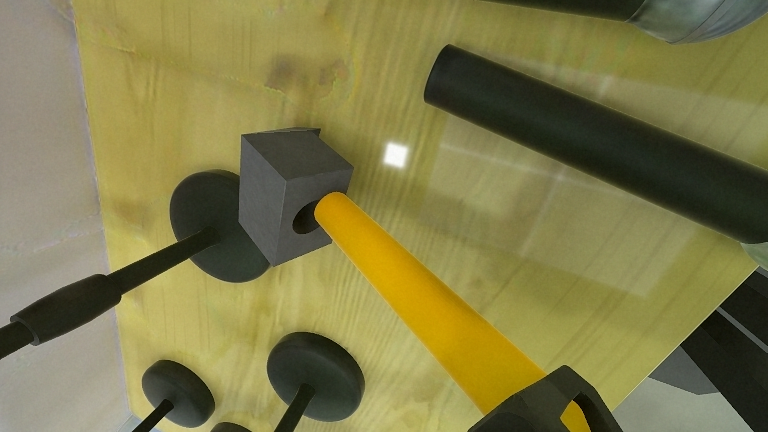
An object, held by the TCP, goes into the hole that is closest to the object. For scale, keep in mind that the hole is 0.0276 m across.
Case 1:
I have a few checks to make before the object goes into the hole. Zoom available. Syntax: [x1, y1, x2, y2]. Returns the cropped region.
[230, 160, 430, 360]
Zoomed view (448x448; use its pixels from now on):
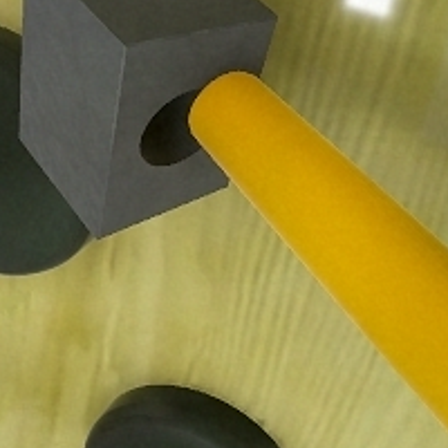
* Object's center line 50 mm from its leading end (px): (335, 218)
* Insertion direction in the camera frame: [-0.68, -0.60, 0.42]
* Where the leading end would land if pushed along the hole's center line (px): (219, 101)
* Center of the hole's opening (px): (183, 128)
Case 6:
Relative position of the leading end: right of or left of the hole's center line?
Right
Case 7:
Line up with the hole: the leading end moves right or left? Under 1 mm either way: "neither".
Left
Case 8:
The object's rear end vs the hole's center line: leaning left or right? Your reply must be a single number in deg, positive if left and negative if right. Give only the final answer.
+1
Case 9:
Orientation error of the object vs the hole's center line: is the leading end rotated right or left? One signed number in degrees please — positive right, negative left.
+1
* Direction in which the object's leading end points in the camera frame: [-0.67, -0.61, 0.43]
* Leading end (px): (221, 102)
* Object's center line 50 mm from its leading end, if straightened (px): (338, 217)
